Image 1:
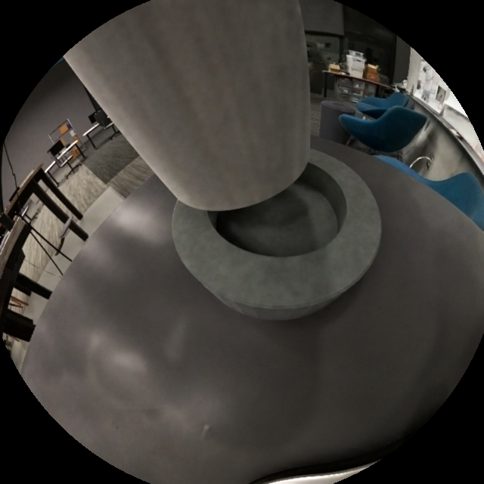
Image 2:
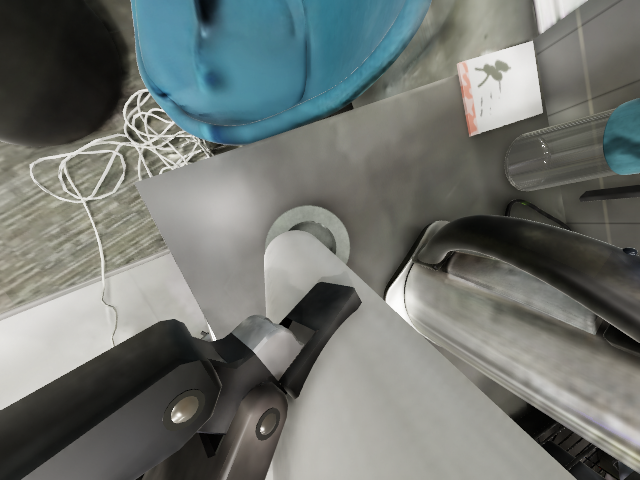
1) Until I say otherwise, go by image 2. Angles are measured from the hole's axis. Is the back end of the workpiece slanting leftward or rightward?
It slants rightward.

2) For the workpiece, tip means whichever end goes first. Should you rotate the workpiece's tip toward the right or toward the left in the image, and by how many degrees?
Toward the right, 4°

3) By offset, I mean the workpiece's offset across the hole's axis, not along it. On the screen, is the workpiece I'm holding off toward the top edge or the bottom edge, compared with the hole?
bottom

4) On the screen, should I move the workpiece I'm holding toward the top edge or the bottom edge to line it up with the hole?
top

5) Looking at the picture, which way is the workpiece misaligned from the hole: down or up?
Down

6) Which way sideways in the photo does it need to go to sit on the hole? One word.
right

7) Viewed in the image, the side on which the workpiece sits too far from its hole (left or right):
Left

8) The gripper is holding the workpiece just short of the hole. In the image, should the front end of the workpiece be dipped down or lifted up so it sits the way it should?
down

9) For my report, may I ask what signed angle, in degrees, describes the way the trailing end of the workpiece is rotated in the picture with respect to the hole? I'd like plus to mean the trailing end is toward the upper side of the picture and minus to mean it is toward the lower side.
-9°
